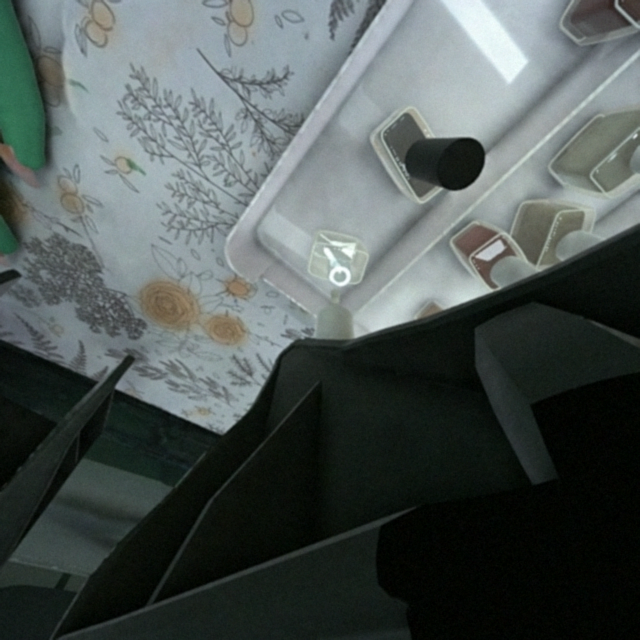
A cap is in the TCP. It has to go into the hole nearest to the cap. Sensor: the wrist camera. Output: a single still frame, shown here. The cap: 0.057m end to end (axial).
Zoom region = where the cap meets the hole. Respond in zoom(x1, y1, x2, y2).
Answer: zoom(270, 240, 370, 340)
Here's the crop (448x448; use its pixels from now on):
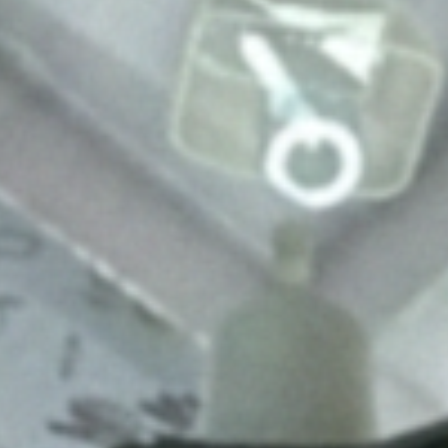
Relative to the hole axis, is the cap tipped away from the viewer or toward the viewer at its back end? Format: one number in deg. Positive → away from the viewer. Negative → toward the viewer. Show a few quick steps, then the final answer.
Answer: Leading end at [293, 224]
30 mm back along its center line: [290, 383]
If it were straight, that would be at [308, 374]
The difference has a component of 6.7 px away from the viewer
At about 9.43 px/mm, that's 6.7 / 9.43 = 0.7 mm
Its back end leans asin(0.7 / 30) = 1° that way, so its leading end points toward the viewer
So: 1
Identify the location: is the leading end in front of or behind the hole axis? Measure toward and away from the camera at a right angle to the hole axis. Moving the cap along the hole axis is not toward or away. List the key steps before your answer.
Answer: Leading end at [293, 224], hole at [313, 164]
Gap along the axis ≈ 3.0 mm
Pushed straight in, it lands at [292, 212]
Its miss has a component of 44.9 px away from the viewer
Scale that way ≈ 8.37 px/mm
Offset = 44.9 / 8.37 = 5.4 mm
So: Behind
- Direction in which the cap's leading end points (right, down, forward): [0.06, -0.56, 0.83]
